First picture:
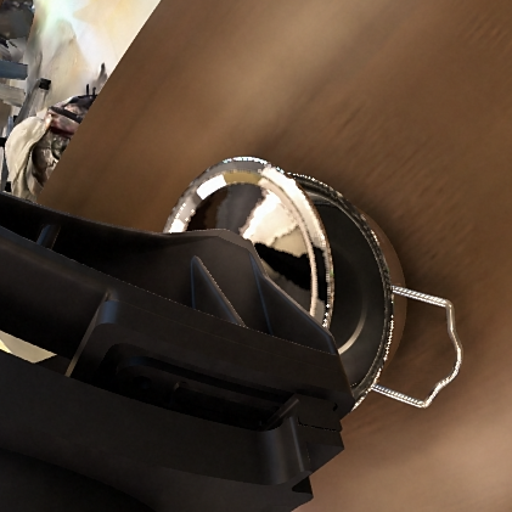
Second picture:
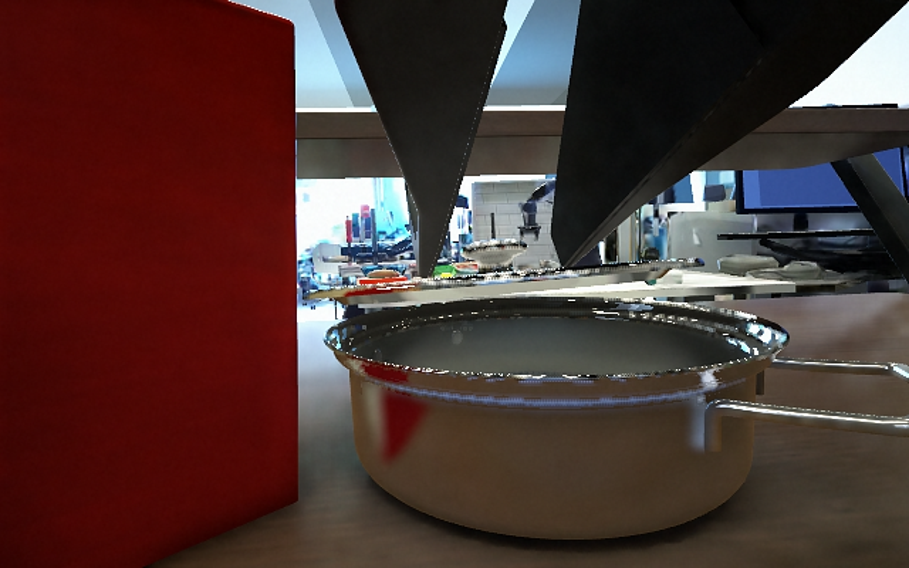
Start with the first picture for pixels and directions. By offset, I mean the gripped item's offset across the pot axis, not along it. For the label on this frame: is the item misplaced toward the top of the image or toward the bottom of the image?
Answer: Top
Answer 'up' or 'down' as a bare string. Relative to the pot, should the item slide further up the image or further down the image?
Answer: down
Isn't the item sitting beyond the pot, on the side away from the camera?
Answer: Yes
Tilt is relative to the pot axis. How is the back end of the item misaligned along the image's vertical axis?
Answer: Tilted up
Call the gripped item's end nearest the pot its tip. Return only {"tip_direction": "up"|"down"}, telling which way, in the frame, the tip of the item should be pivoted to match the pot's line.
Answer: {"tip_direction": "up"}
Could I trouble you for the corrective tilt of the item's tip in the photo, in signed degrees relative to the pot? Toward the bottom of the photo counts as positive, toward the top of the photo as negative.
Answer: -3°
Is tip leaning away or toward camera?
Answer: toward
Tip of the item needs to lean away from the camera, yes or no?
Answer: Yes
